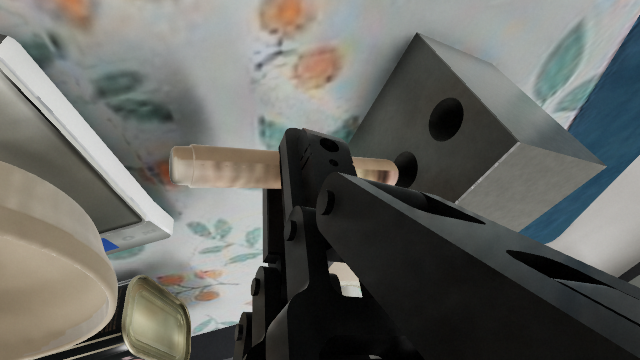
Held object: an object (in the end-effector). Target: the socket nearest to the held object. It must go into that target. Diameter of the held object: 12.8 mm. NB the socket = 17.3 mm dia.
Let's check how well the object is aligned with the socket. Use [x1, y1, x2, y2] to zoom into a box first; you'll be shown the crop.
[350, 120, 470, 240]
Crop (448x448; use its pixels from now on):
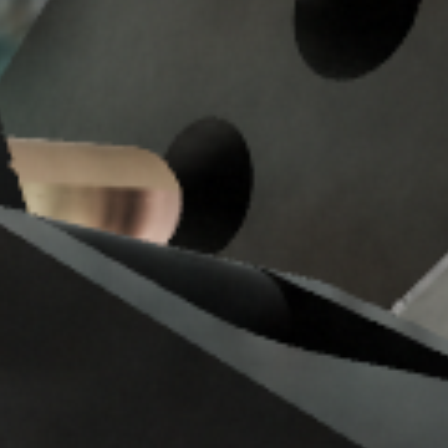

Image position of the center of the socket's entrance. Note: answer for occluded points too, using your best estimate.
(201, 188)

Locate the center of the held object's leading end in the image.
(157, 205)

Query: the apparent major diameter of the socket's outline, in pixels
146 px

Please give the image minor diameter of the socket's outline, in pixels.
96 px

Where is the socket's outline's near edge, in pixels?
(251, 196)

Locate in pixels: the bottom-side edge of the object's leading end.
(152, 250)

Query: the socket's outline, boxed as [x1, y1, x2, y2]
[154, 116, 252, 260]

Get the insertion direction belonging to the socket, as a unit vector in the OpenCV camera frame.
[0.89, 0.12, 0.44]

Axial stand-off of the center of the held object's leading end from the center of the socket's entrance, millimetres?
9 mm

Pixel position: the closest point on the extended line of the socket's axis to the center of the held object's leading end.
(141, 178)

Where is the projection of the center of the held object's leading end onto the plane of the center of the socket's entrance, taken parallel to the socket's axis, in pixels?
(218, 215)

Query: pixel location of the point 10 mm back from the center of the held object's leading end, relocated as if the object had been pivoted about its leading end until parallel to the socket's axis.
(85, 193)

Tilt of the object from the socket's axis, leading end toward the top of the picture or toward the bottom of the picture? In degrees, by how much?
Up, 5 deg

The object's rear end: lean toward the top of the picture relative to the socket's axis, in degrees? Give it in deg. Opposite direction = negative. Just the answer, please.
-5

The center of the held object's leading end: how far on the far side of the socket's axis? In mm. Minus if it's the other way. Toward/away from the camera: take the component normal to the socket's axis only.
-4

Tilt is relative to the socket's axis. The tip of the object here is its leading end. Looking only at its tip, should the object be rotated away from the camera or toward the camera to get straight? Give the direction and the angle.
Toward the camera, 6°

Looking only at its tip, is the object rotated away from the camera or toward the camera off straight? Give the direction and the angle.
Away from the camera, 6°
